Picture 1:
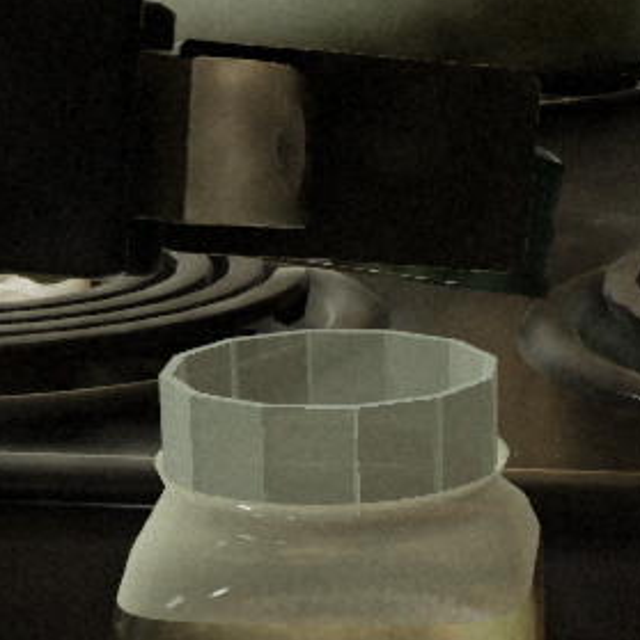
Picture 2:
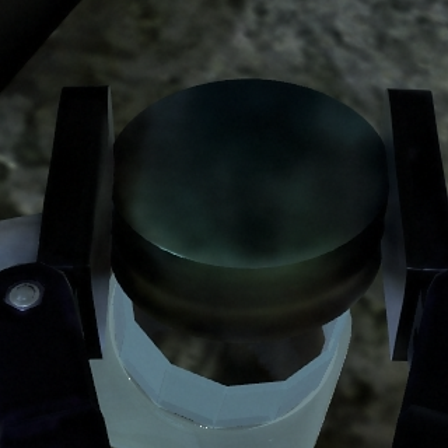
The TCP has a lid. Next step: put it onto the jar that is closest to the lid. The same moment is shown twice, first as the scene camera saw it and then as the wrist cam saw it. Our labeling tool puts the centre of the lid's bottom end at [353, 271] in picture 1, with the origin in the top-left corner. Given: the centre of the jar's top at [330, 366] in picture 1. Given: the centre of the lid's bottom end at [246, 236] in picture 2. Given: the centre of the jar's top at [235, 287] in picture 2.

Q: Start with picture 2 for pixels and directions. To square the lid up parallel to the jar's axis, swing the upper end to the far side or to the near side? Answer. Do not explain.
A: Near side
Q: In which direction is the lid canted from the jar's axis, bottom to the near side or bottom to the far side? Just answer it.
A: Near side
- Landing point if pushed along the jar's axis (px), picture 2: [234, 272]
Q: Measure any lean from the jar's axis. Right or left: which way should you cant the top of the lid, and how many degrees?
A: Right, 12.2 degrees
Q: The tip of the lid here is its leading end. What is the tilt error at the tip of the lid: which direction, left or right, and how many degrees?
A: Right, 12.2°
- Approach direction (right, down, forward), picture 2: [-0.20, 0.61, 0.77]
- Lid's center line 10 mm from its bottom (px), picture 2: [247, 190]
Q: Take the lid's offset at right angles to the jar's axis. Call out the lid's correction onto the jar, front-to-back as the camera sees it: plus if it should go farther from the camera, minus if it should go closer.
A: -3 mm
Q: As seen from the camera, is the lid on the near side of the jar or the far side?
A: far
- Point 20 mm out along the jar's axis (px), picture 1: [325, 193]
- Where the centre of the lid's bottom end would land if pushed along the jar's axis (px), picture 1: [355, 364]
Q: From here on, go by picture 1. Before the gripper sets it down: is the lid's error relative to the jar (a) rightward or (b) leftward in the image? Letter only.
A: a
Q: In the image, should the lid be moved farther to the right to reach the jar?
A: No
